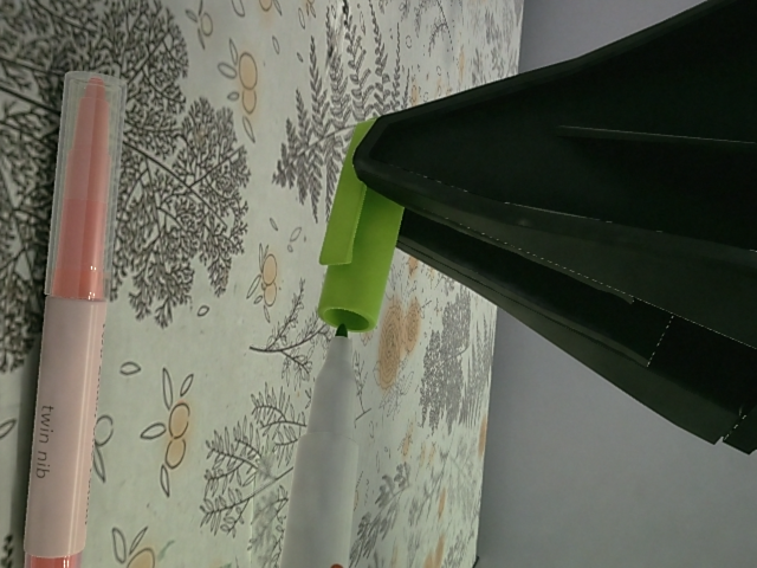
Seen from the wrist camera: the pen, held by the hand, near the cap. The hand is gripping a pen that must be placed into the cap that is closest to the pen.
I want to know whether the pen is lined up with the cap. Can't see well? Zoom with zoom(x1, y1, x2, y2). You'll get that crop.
zoom(240, 290, 430, 480)
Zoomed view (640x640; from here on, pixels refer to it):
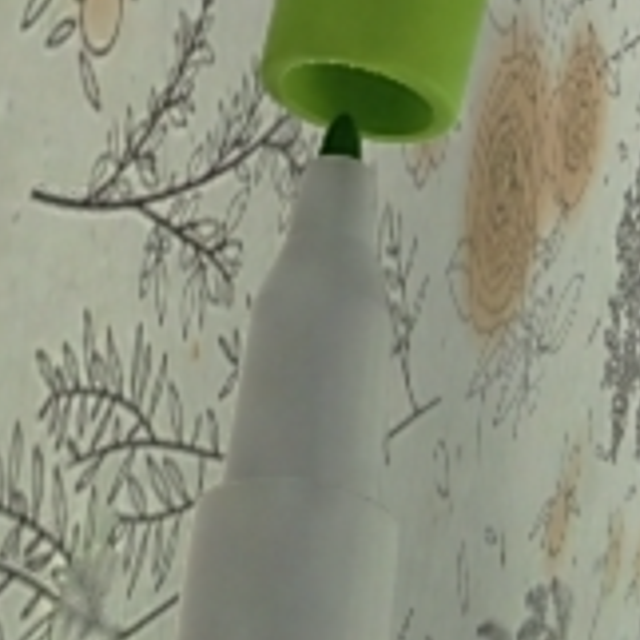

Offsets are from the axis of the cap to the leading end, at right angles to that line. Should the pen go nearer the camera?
Yes

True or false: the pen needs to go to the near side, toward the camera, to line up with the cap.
True

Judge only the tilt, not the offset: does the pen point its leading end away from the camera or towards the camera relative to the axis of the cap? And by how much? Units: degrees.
Away, 10.2°

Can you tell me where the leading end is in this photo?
[345, 113]

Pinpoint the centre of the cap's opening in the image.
[357, 98]

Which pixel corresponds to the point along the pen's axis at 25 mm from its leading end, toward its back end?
[293, 547]

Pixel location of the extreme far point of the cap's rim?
[350, 126]

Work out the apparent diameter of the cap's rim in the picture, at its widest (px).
155 px

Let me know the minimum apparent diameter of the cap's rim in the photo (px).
58 px

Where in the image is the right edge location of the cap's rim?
[433, 117]

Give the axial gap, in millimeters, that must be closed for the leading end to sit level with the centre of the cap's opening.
0 mm

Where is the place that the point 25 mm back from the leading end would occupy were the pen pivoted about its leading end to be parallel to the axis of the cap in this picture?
[232, 563]

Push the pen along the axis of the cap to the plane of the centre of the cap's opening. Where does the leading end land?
[347, 107]
